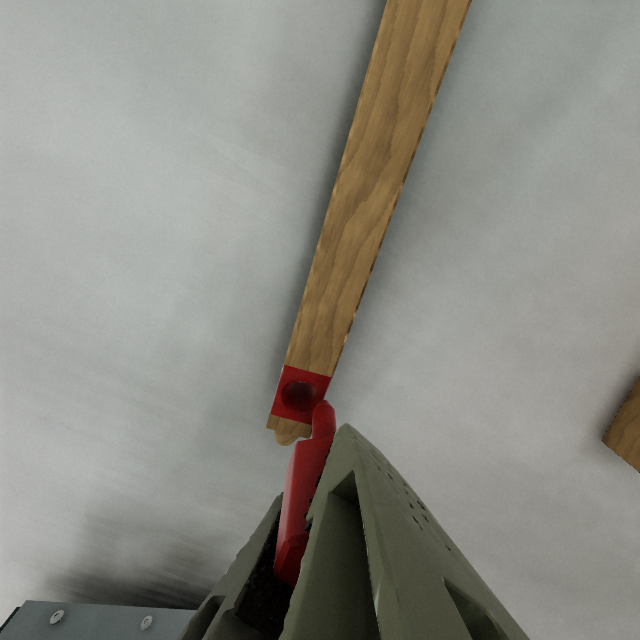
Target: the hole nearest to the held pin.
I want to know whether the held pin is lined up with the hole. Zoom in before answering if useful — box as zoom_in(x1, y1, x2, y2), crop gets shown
zoom_in(260, 380, 380, 500)
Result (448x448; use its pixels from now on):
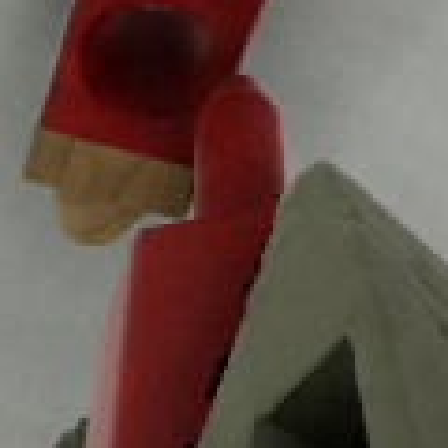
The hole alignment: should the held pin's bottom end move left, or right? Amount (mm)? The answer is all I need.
8 mm left
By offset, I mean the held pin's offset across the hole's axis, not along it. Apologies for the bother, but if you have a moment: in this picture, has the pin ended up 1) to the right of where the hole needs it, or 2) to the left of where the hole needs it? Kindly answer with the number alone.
1
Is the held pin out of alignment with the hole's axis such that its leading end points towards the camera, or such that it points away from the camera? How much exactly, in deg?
0°
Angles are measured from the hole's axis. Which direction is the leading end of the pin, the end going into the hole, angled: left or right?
left
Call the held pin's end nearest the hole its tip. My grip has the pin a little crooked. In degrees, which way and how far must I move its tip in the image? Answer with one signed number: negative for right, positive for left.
-2°
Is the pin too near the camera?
No
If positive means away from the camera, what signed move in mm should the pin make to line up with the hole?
-1 mm
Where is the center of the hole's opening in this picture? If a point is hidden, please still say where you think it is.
(149, 61)
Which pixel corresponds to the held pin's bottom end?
(238, 86)
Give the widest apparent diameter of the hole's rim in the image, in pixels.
133
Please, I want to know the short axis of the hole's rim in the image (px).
109
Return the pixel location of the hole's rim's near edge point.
(153, 5)
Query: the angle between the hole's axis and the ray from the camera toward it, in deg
37
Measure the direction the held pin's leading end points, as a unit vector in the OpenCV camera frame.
[0.00, -0.35, 0.94]
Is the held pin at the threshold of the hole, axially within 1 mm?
yes
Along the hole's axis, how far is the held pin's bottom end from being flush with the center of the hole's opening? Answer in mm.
0 mm
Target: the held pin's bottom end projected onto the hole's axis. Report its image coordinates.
(149, 65)
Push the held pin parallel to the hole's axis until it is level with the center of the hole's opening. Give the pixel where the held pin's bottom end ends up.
(238, 83)
